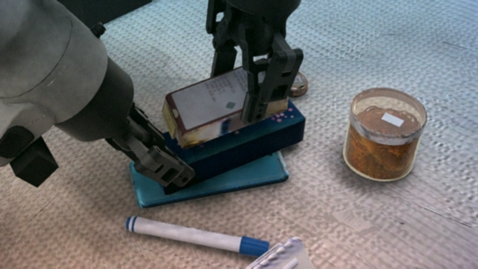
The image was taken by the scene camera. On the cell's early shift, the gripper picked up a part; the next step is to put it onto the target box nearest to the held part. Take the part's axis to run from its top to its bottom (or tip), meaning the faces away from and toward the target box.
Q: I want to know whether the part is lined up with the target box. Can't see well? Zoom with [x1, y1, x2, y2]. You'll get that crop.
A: [70, 0, 330, 260]
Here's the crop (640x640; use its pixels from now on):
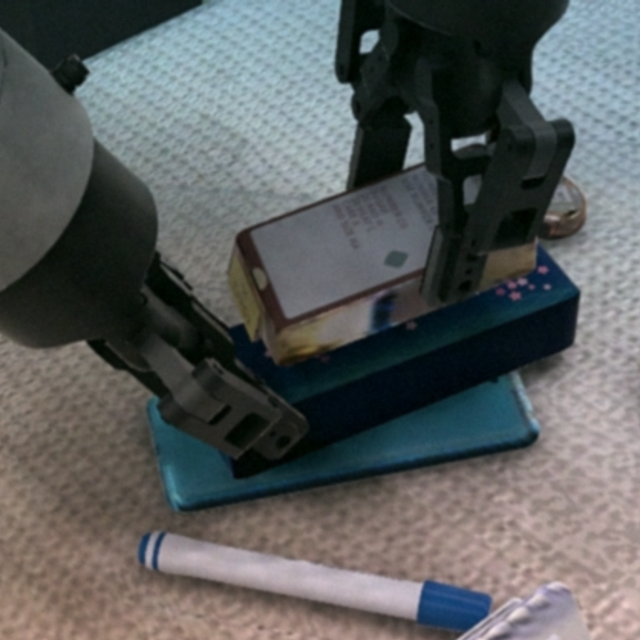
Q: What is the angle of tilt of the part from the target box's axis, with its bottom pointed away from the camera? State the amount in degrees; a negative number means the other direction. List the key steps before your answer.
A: Bottom at (385, 270)
20 mm back along its center line: (383, 236)
If it were straight, that would be at (386, 233)
The difference has a component of 2.8 px nearer to the camera
At about 1.55 px/mm, that's 2.8 / 1.55 = 1.8 mm
Its top leans asin(1.8 / 20) = 5° that way, so its bottom points further from the camera
Answer: 5
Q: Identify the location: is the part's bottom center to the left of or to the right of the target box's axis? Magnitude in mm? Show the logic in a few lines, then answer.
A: Bottom at (385, 270), target box at (387, 316)
Gap along the axis ≈ 27.1 mm
Pushed straight on, it lands at (384, 319)
Its miss has a component of 2.8 px to the left
Scale that way ≈ 2.35 px/mm
Offset = 2.8 / 2.35 = 1.2 mm
Answer: left, 1.2 mm
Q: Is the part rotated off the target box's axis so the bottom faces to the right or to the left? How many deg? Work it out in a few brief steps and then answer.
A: Bottom at (385, 270)
20 mm back along its center line: (383, 236)
If it were straight, that would be at (386, 233)
The difference has a component of 2.3 px to the left
At about 2.47 px/mm, that's 2.3 / 2.47 = 0.9 mm
Its top leans asin(0.9 / 20) = 3° that way, so its bottom points to the right
Answer: right, 3°
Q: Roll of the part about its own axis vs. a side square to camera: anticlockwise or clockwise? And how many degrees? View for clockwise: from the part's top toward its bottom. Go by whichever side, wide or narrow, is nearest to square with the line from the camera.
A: anticlockwise, 24°
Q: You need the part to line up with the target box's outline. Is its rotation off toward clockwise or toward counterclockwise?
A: It's off toward clockwise.
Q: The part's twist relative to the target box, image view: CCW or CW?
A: CW
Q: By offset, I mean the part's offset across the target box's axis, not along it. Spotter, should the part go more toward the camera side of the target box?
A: No
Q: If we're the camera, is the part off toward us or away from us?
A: toward us
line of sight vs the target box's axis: 48°
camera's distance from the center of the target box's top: 69.4 cm
